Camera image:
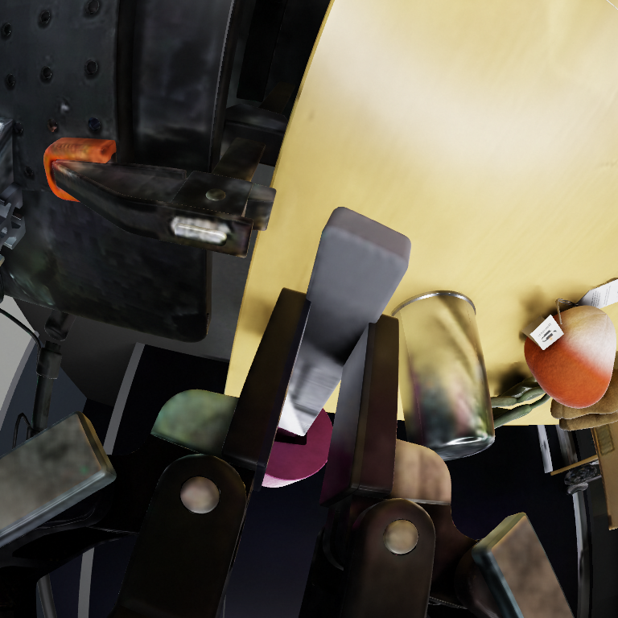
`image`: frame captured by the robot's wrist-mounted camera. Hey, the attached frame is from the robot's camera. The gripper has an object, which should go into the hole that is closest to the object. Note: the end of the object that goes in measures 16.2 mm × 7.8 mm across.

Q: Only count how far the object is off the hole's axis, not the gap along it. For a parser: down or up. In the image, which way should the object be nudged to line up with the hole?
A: down
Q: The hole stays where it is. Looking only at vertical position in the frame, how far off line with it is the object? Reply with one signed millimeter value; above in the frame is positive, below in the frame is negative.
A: +4.2 mm
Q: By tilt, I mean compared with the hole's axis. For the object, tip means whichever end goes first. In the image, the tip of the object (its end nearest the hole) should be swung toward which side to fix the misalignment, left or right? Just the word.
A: left
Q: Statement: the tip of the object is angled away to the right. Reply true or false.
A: true
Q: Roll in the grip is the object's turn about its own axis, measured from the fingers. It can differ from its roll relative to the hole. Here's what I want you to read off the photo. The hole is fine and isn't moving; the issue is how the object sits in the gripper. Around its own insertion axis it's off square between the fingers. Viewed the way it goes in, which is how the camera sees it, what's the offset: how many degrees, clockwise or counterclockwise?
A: 7 degrees clockwise
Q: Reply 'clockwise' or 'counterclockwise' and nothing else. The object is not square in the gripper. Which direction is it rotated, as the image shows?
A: clockwise
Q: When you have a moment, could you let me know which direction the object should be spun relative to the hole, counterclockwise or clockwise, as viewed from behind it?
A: Counterclockwise
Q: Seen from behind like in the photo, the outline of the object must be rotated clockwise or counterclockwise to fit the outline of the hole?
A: counterclockwise
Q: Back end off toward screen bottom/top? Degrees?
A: Toward screen bottom, 2°
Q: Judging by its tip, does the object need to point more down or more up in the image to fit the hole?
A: down
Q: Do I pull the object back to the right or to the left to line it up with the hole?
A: left
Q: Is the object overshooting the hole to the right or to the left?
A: right
